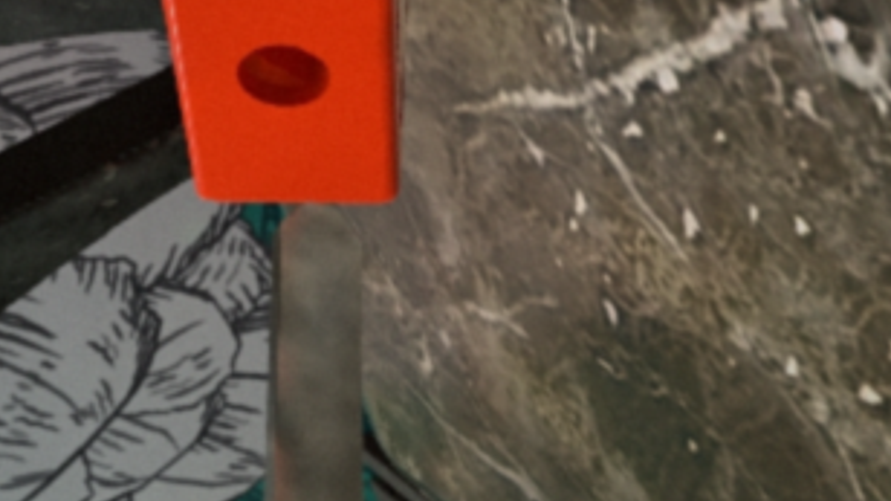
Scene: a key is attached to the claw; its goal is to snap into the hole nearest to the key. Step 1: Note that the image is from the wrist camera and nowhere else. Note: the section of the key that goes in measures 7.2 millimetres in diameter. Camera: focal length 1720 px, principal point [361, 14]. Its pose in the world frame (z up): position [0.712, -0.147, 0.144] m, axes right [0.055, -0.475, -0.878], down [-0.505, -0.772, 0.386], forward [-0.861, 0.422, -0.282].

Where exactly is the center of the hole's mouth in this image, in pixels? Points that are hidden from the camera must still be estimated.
[283, 76]
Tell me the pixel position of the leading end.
[317, 209]
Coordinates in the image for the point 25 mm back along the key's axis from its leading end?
[313, 488]
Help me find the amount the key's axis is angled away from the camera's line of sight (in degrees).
55.0°
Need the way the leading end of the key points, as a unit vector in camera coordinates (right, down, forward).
[0.00, -0.75, 0.66]
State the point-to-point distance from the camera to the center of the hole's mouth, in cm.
15.4 cm
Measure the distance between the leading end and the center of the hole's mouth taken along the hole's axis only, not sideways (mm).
14.5 mm
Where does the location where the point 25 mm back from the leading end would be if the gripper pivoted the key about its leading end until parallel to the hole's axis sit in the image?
[297, 483]
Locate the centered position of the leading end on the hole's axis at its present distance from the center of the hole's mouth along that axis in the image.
[270, 206]
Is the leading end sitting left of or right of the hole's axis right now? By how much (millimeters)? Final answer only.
right, 3.9 mm
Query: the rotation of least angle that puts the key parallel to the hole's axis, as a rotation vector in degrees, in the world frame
[-3, 0, 2]
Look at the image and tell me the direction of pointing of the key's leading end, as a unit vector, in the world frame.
[-0.19, 0.86, -0.47]
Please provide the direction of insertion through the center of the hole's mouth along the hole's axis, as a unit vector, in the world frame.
[-0.22, 0.83, -0.51]
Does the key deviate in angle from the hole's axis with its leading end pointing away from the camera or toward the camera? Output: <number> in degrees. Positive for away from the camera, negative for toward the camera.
-1.6
